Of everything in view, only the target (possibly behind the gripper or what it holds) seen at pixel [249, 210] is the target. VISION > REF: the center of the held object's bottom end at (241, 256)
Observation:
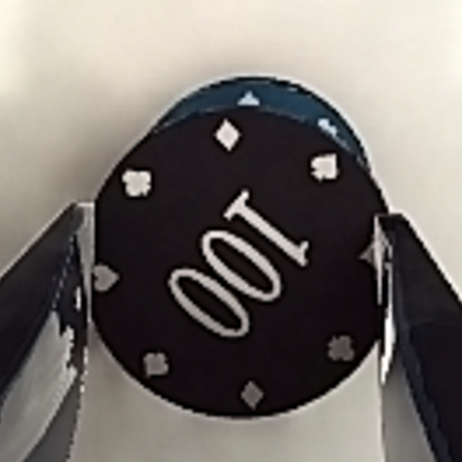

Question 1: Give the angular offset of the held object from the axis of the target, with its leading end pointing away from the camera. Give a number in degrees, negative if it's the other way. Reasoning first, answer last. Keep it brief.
Leading end at (241, 256)
10 mm back along its center line: (234, 293)
If it were straight, that would be at (246, 286)
The difference has a component of 4.5 px away from the camera
At about 8.82 px/mm, that's 4.5 / 8.82 = 0.5 mm
Its tail end leans asin(0.5 / 10) = 3° that way, so its leading end points towards the camera
Final answer: -3
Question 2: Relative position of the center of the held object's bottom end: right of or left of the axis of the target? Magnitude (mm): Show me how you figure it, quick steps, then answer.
Leading end at (241, 256), target at (249, 210)
Gap along the axis ≈ 22.7 mm
Pushed straight on, it lands at (234, 204)
Its miss has a component of 14.5 px left
Scale that way ≈ 6.67 px/mm
Offset = 14.5 / 6.67 = 2.2 mm
Final answer: 2.2 mm left
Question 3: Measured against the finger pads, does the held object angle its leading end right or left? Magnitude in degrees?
Can't tell exactly from this view: probably between 28° left and 7° right. A closer look or another angle would help.
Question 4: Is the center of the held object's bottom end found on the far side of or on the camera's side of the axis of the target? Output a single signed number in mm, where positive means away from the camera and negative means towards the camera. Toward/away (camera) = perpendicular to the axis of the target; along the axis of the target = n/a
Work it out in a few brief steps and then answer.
Leading end at (241, 256), target at (249, 210)
Gap along the axis ≈ 22.7 mm
Pushed straight on, it lands at (234, 204)
Its miss has a component of 9.0 px towards the camera
Scale that way ≈ 6.59 px/mm
Offset = 9.0 / 6.59 = 1.4 mm
Final answer: -1.4
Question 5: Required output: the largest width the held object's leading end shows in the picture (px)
309
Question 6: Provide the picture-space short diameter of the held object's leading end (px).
299
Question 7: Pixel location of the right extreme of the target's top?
(373, 183)
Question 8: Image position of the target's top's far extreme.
(272, 336)
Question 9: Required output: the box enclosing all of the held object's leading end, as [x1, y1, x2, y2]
[87, 104, 395, 404]
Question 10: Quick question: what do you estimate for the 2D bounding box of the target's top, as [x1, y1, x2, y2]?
[120, 82, 374, 338]
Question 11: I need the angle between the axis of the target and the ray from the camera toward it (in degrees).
17
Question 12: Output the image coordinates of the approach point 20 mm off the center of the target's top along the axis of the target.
(259, 255)
